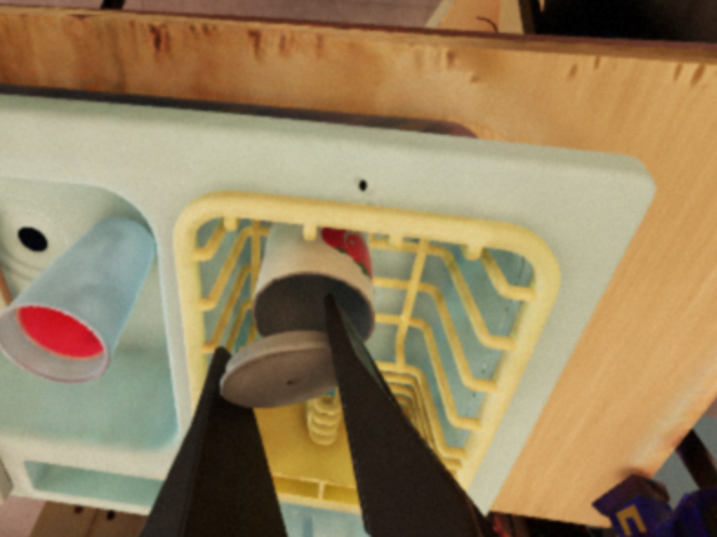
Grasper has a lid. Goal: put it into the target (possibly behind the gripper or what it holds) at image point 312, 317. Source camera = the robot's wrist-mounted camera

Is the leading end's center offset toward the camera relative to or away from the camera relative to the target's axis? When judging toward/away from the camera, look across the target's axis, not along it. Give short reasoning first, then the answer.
Leading end at [285, 359], target at [312, 317]
Gap along the axis ≈ 10.5 mm
Pushed straight in, it lands at [289, 335]
Its miss has a component of 20.4 px away from the camera
Scale that way ≈ 1.93 px/mm
Offset = 20.4 / 1.93 = 10.6 mm
=> away
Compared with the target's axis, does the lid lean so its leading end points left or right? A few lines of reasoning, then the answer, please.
Leading end at [285, 359]
10 mm back along its center line: [290, 389]
If it were straight, that would be at [282, 386]
The difference has a component of 8.8 px right
At about 3.03 px/mm, that's 8.8 / 3.03 = 2.9 mm
Its rear end leans asin(2.9 / 10) = 17° that way, so its leading end points left
=> left
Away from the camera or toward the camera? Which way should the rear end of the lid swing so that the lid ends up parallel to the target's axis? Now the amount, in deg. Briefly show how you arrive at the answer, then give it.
If it were straight, the lid would be seen about 53° from end-on
It's seen about 67° from end-on
Its rear end leans 67 - 53 = 14° away from the camera, so its leading end points toward the camera
=> toward, 14 degrees
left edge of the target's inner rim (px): [254, 310]
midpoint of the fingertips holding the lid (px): [282, 329]
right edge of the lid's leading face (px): [342, 350]
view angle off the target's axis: 48 degrees
